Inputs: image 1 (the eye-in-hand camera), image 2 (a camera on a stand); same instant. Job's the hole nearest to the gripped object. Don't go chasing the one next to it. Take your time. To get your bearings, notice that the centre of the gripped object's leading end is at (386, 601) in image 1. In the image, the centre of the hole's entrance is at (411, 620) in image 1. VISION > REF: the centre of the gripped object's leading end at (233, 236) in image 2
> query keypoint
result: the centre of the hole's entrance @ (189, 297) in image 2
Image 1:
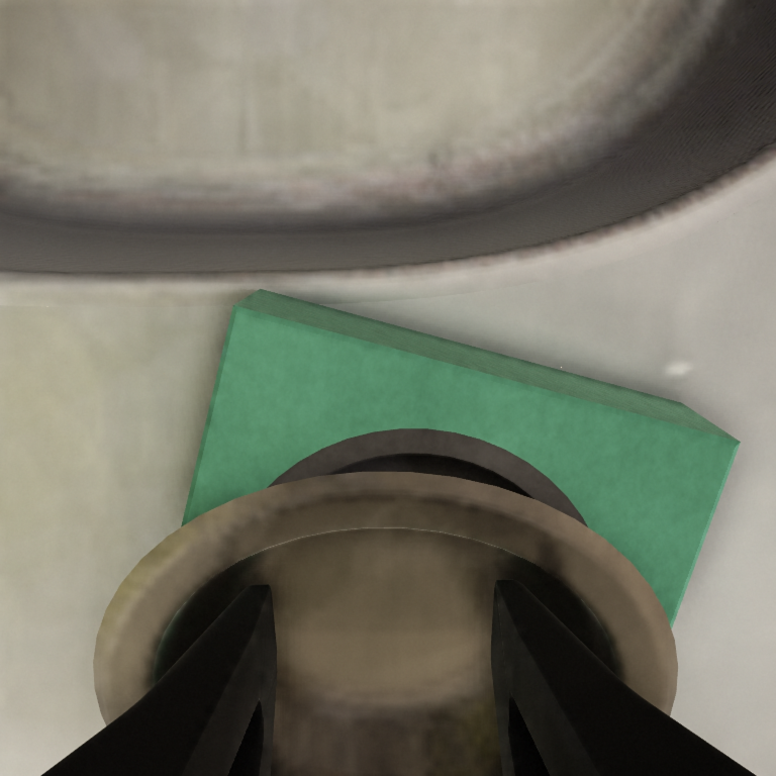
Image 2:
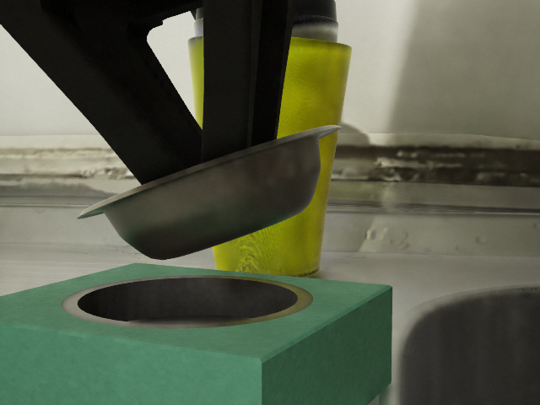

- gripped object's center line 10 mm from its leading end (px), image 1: (385, 658)
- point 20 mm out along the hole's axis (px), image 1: (415, 690)
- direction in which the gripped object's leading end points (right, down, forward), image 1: [0.00, -0.52, 0.86]
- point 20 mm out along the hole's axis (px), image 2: (188, 218)
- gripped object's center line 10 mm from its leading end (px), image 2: (220, 199)
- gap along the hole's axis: 15.2 mm
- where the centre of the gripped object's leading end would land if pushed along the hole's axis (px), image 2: (233, 296)
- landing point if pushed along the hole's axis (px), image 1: (386, 557)
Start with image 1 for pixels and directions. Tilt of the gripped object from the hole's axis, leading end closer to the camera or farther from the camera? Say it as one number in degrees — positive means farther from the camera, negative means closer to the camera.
-19
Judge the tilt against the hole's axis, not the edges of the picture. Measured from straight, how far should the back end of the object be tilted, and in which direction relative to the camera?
19°, toward the camera
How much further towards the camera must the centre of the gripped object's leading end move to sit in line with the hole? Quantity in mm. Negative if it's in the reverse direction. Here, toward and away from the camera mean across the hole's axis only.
-10.6
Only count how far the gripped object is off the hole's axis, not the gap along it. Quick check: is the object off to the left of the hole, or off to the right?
It's off to the left.
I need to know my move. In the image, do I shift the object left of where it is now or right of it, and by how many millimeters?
Right of it, 3.7 mm
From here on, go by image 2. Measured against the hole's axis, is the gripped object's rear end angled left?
yes
